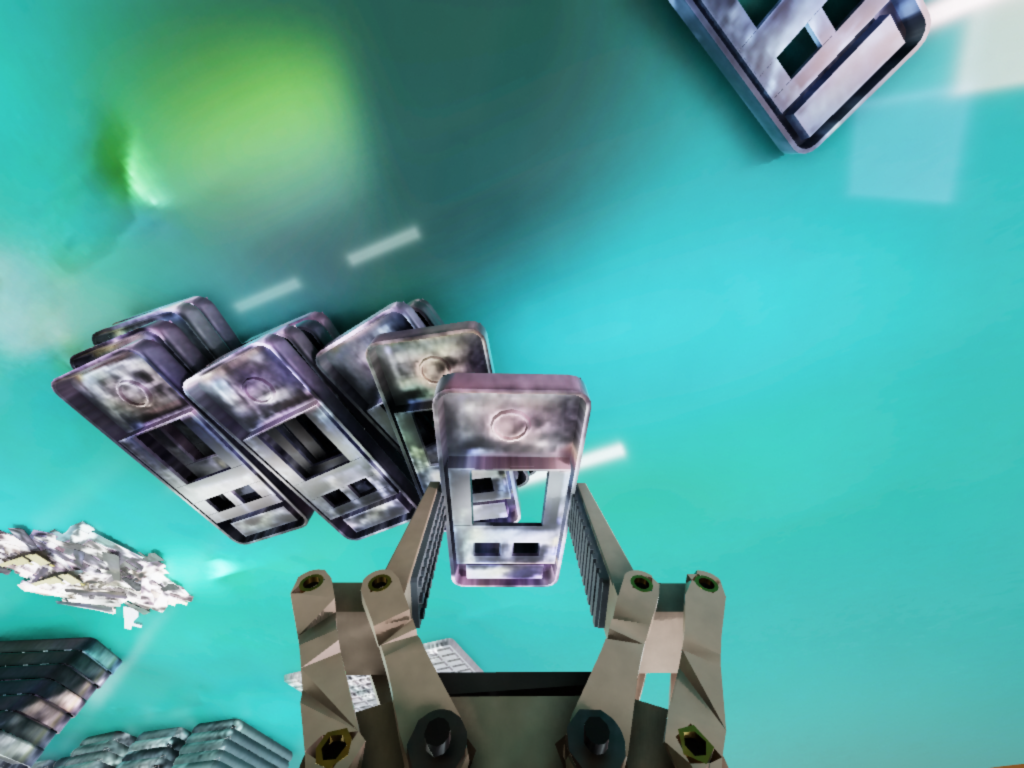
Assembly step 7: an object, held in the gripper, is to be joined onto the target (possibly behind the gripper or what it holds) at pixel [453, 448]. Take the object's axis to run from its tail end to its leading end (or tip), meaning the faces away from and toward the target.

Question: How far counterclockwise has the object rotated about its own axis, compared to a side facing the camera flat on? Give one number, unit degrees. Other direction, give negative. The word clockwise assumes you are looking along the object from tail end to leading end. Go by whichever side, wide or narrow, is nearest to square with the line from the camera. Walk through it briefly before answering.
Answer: Across its leading end, its midline runs from (447, 488) to (567, 489)
Square to the camera, that would run from (448, 489) to (567, 488)
So it's rolled about 2° clockwise
Answer: -2
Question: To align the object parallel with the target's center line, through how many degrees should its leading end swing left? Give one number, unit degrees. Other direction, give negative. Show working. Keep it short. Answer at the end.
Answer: Leading end at (507, 488)
10 mm back along its center line: (508, 506)
If it were straight, that would be at (507, 505)
The difference has a component of 0.4 px right
At about 2.26 px/mm, that's 0.4 / 2.26 = 0.2 mm
Its tail end leans asin(0.2 / 10) = 1° that way, so its leading end points left
Answer: -1
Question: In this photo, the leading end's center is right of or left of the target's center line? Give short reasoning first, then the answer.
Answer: Leading end at (507, 488), target at (453, 448)
Gap along the axis ≈ 28.6 mm
Pushed straight on, it lands at (507, 448)
Its miss has a component of 53.8 px right
Scale that way ≈ 1.89 px/mm
Offset = 53.8 / 1.89 = 28.5 mm
Answer: Right
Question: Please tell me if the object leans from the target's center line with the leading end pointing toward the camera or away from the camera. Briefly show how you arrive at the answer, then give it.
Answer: Leading end at (507, 488)
10 mm back along its center line: (508, 506)
If it were straight, that would be at (507, 505)
The difference has a component of 1.1 px away from the camera
At about 1.59 px/mm, that's 1.1 / 1.59 = 0.7 mm
Its tail end leans asin(0.7 / 10) = 4° that way, so its leading end points toward the camera
Answer: Toward
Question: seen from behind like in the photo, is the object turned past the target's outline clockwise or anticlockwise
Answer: clockwise
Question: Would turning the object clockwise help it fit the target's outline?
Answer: No.
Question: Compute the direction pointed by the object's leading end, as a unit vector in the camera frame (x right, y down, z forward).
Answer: [-0.02, -0.57, 0.82]
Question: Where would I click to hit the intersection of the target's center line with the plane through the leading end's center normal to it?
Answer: (446, 488)
